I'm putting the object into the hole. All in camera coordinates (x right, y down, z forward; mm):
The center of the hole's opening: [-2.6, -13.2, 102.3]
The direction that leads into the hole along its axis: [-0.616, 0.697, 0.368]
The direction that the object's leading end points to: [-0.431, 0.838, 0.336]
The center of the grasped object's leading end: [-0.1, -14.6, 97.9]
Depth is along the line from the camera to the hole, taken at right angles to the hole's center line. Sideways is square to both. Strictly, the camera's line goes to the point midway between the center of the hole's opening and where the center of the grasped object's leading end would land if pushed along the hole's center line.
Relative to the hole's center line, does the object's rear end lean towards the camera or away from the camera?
away
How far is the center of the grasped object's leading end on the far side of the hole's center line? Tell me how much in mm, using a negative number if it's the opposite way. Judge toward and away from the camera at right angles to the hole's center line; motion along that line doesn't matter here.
-3.2
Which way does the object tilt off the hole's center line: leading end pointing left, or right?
right
